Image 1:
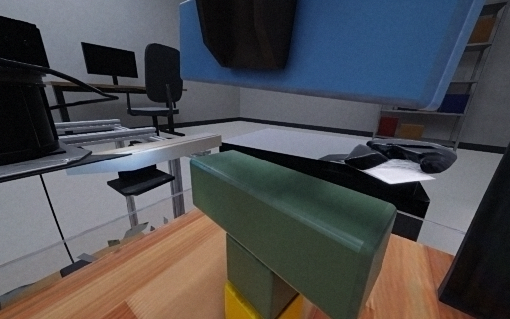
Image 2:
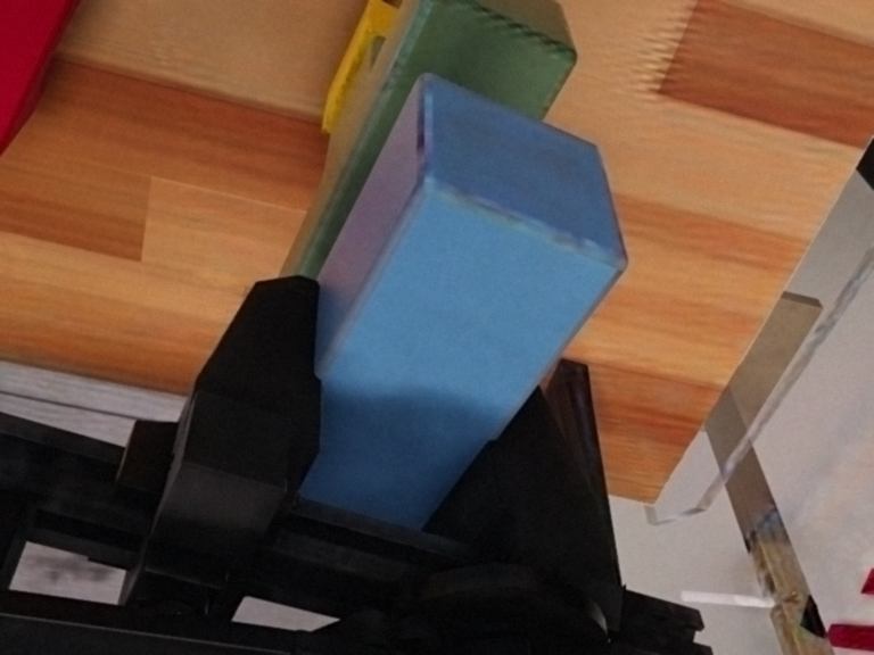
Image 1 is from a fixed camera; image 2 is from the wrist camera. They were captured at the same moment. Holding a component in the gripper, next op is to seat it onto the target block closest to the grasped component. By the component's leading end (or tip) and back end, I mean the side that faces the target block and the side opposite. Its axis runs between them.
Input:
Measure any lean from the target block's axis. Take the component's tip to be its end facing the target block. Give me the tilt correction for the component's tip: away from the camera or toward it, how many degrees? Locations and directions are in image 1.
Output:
Toward the camera, 2°
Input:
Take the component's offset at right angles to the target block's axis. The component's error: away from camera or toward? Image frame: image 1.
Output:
Toward the camera.
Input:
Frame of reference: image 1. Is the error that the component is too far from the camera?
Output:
No
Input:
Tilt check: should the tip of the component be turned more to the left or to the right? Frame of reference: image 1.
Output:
right
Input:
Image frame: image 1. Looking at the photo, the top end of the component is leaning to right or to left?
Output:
right
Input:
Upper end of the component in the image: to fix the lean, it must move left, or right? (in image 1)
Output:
left
